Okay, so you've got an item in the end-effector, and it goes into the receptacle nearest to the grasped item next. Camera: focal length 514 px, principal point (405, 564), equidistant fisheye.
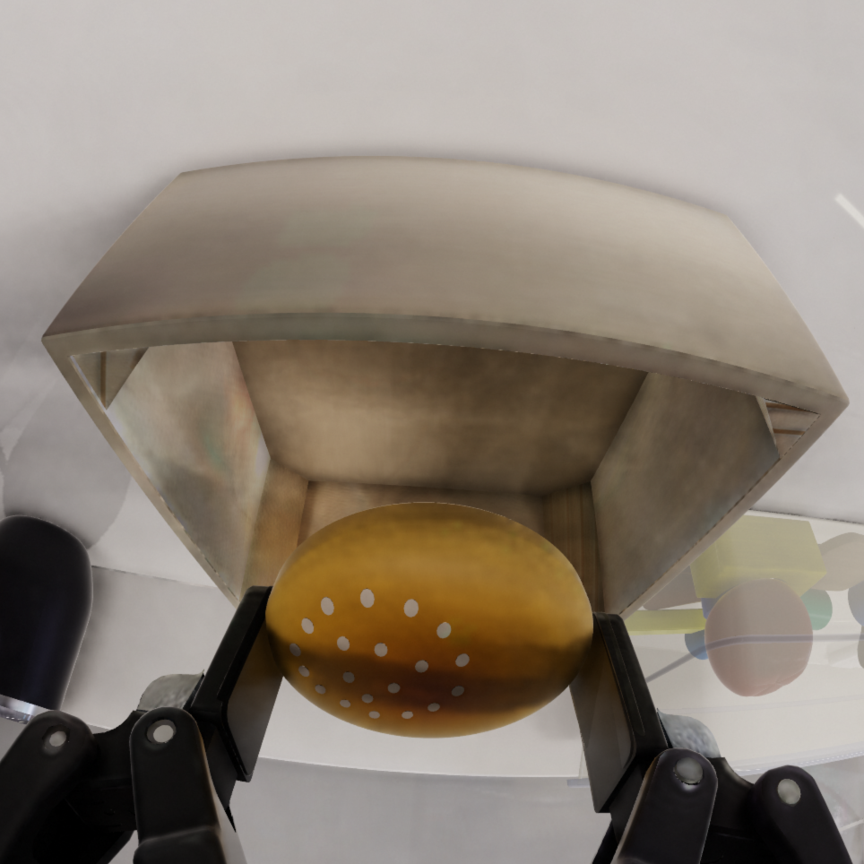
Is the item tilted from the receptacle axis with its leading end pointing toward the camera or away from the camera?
away

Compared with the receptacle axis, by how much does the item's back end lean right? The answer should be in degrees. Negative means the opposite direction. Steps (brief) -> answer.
Leading end at (428, 624)
10 mm back along its center line: (426, 661)
If it were straight, that would be at (426, 668)
The difference has a component of 0.1 px right
At about 4.8 px/mm, that's 0.1 / 4.8 = 0.0 mm
Its back end leans asin(0.0 / 10) = 0° that way
Final answer: 0

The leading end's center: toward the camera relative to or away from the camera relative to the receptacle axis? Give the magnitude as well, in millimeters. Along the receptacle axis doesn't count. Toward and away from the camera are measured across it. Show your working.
Leading end at (428, 624), receptacle at (434, 549)
Gap along the axis ≈ 18.8 mm
Pushed straight in, it lands at (432, 546)
Its miss has a component of 3.0 px toward the camera
Scale that way ≈ 1.9 px/mm
Offset = 3.0 / 1.9 = 1.6 mm
Final answer: 1.6 mm toward

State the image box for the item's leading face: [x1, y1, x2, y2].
[276, 498, 583, 703]

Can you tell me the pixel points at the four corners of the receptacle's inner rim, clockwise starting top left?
(66, 356), (823, 413), (592, 636), (250, 615)

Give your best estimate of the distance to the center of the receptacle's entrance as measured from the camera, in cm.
12.1 cm

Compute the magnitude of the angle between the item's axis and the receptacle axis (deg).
22
